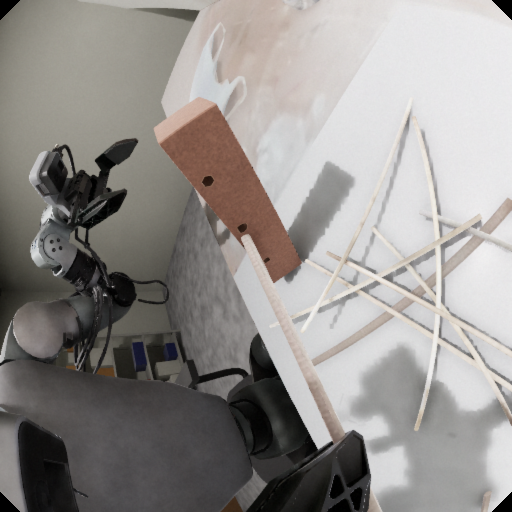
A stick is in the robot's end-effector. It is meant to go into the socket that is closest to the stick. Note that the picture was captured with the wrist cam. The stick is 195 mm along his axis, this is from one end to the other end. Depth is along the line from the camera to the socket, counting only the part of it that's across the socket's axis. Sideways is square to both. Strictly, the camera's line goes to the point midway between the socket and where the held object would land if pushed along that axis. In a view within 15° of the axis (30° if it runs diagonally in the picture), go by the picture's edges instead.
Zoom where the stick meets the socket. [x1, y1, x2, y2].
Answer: [190, 200, 290, 300]
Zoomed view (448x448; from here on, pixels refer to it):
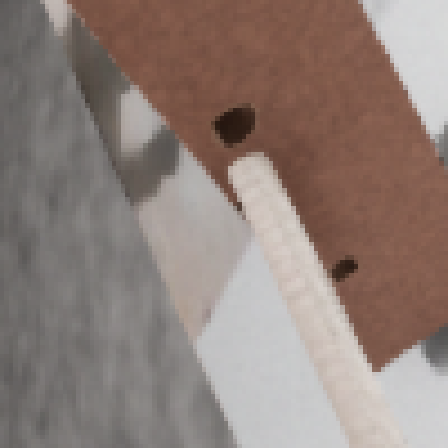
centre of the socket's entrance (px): (236, 125)
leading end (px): (251, 172)
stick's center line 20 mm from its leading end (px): (292, 261)
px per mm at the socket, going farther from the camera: 4.8
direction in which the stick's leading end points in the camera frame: [-0.30, -0.65, 0.70]
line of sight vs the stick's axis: 41°
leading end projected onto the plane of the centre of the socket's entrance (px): (229, 139)
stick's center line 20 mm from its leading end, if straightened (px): (310, 262)

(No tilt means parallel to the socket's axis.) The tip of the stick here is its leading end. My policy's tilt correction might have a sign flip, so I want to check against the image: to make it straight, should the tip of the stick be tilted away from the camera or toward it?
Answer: The tip should be tilted toward the camera.

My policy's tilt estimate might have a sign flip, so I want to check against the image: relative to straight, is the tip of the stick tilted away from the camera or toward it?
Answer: The tip is tilted away from the camera.

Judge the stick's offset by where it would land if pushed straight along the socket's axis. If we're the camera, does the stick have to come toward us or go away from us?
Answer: toward us

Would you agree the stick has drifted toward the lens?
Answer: No

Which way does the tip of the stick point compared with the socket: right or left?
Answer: Right

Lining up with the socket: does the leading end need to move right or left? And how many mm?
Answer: 2.1 mm right

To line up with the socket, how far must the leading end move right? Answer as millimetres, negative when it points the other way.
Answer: 2.1
